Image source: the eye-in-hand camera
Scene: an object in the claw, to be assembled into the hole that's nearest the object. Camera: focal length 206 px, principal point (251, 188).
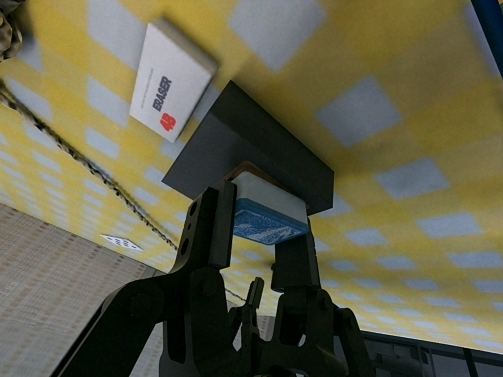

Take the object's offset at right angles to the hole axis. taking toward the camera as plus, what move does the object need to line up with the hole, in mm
-6.9 mm
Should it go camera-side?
No.
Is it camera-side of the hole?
Yes.
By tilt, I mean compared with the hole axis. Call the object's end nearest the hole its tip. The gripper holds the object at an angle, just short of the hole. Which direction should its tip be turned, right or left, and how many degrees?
Right, 14 degrees
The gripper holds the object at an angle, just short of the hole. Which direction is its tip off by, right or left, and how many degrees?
Left, 14 degrees
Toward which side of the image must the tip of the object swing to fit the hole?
Right
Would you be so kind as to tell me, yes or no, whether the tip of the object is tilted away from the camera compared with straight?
No
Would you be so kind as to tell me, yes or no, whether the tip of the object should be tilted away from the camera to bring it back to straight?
Yes
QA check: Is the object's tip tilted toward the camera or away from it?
The tip is tilted 2° toward the camera.
